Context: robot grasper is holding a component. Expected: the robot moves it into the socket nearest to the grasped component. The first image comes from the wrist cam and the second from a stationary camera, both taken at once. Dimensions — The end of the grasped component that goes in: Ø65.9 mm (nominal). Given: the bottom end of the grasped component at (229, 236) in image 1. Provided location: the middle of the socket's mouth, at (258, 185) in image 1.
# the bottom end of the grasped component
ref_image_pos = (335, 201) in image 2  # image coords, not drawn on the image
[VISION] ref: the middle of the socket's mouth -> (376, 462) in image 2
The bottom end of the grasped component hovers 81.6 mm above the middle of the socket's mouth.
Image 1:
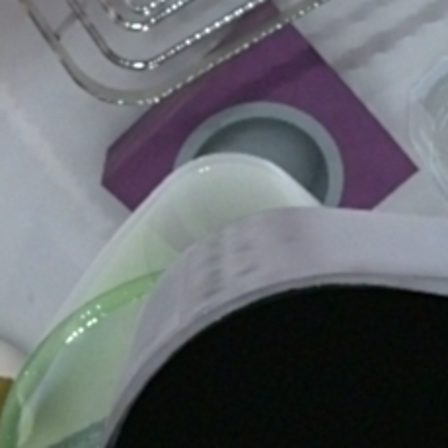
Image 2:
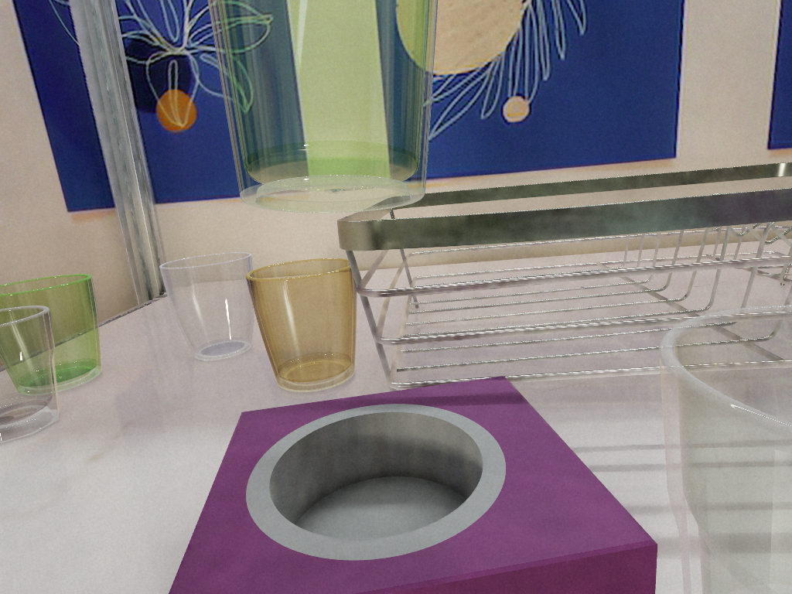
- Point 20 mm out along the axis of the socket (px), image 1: (264, 203)
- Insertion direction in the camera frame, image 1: [-0.07, -0.43, 0.90]
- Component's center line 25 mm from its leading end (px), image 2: (331, 125)
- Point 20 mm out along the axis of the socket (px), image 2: (370, 405)
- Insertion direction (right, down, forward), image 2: [0.09, 0.97, 0.24]
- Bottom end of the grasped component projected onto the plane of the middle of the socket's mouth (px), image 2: (361, 422)
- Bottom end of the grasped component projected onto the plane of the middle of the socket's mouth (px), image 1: (213, 151)
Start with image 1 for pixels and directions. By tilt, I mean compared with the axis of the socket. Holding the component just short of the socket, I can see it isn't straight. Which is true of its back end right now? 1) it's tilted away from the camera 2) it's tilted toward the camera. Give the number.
2
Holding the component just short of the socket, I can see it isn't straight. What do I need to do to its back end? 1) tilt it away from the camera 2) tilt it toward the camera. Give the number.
1
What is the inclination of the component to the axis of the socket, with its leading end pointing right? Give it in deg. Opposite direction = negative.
1.8
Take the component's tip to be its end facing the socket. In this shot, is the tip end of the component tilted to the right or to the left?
It's tilted to the right.
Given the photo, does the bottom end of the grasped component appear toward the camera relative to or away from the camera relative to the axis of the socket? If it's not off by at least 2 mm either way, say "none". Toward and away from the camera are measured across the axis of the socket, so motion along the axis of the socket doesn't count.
Toward
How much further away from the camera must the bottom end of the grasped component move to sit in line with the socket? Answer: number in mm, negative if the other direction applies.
22
